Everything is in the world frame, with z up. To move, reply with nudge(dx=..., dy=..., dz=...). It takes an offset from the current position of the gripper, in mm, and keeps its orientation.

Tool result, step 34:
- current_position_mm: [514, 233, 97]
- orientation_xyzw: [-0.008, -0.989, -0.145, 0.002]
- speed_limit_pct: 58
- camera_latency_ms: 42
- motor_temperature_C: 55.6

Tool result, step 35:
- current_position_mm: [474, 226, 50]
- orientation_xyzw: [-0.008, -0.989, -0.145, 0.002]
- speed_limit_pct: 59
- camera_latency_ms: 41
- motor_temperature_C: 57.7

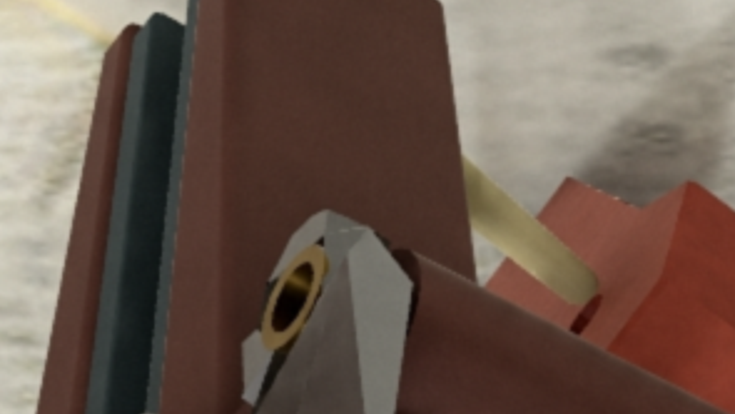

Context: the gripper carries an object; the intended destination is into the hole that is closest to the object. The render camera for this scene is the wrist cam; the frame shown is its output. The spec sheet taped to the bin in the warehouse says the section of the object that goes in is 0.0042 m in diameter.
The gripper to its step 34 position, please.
nudge(dx=40, dy=7, dz=47)

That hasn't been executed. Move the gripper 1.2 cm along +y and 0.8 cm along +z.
nudge(dx=0, dy=12, dz=8)
